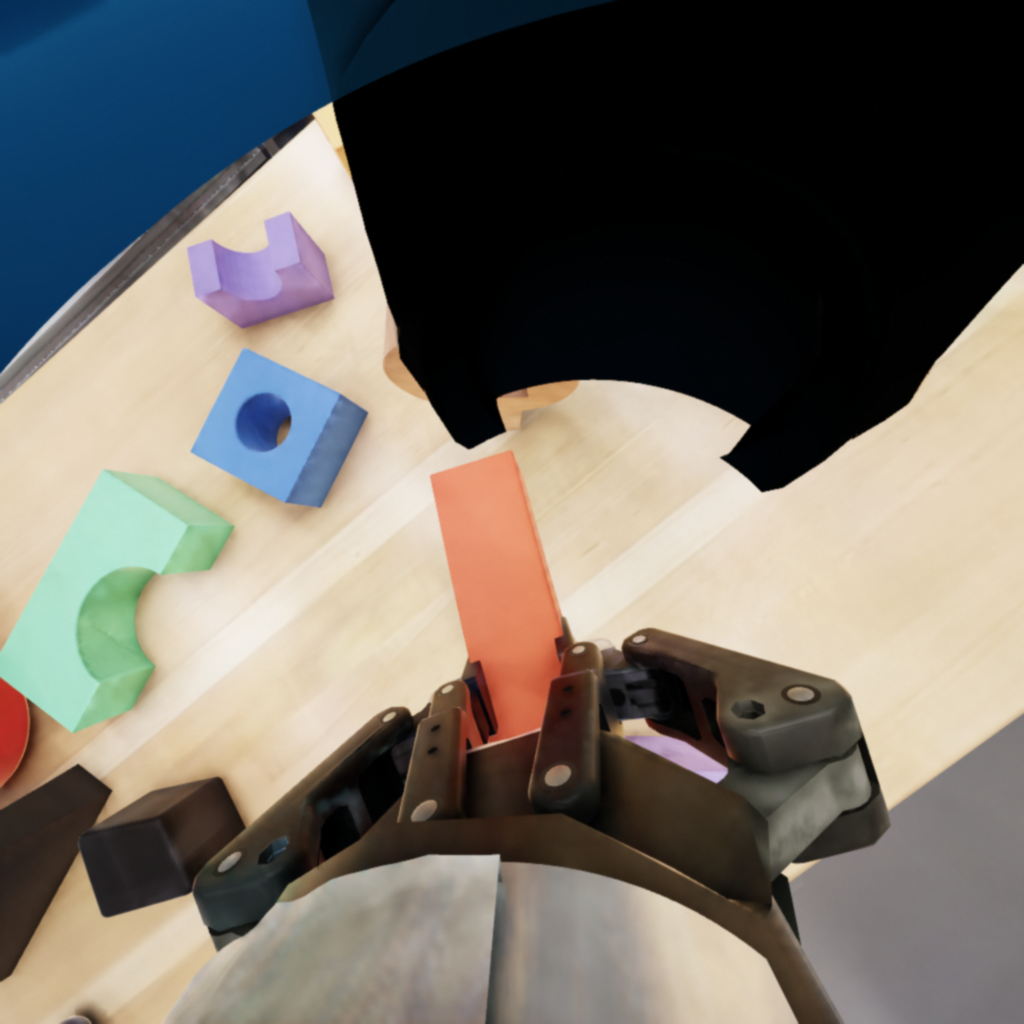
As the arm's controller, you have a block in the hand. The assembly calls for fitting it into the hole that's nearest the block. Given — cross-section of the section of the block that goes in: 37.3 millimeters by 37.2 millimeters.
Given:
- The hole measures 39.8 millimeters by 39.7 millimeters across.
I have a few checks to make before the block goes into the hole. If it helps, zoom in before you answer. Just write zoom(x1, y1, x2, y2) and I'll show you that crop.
zoom(240, 260, 740, 760)
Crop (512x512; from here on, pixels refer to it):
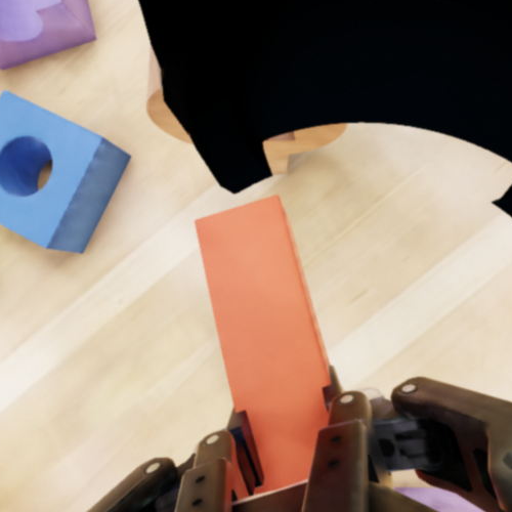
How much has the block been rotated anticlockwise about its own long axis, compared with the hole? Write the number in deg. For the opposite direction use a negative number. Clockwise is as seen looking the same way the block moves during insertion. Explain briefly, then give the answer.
Across its leading end, its midline runs from [207, 232] to [284, 208]
Matched to the hole, that would run from [207, 232] to [284, 209]
So it's rolled about 1° anticlockwise
So: 1
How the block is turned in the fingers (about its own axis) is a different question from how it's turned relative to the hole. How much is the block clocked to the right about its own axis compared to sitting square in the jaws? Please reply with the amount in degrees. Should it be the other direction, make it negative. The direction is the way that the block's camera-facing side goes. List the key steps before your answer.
Across its leading end, its midline runs from [207, 232] to [284, 208]
Square in the fingers, that would run from [207, 232] to [284, 208]
So it's rolled about 0°
So: 0
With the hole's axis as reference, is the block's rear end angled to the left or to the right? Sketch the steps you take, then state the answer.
Leading end at [245, 220]
50 mm back along its center line: [273, 328]
If it were straight, that would be at [240, 332]
The difference has a component of 31.8 px to the right
At about 2.31 px/mm, that's 31.8 / 2.31 = 13.8 mm
Its rear end leans asin(13.8 / 50) = 16° that way, so its leading end points to the left
So: Right
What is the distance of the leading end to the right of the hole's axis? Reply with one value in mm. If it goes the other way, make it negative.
0.9
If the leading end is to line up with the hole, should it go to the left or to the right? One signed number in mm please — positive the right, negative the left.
-0.9
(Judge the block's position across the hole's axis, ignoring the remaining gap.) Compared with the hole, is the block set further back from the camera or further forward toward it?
Further back
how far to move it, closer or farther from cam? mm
closer, 2.2 mm
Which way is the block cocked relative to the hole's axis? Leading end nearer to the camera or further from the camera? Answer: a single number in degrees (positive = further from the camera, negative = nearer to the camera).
14
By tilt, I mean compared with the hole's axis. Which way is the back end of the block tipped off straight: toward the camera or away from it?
The back end is tipped toward the camera.
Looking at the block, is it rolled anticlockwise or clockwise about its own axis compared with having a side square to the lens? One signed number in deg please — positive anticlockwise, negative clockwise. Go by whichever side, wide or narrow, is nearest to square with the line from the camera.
8
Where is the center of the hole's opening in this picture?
[248, 125]
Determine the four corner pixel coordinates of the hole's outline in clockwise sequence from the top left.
[192, 107], [287, 106], [295, 140], [217, 140]
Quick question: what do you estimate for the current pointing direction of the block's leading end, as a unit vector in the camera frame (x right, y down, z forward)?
[-0.25, -0.93, 0.26]
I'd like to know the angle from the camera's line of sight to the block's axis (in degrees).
69
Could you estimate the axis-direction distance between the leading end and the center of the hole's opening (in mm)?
43.3
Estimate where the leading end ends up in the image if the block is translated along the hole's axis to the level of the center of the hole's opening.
[250, 127]
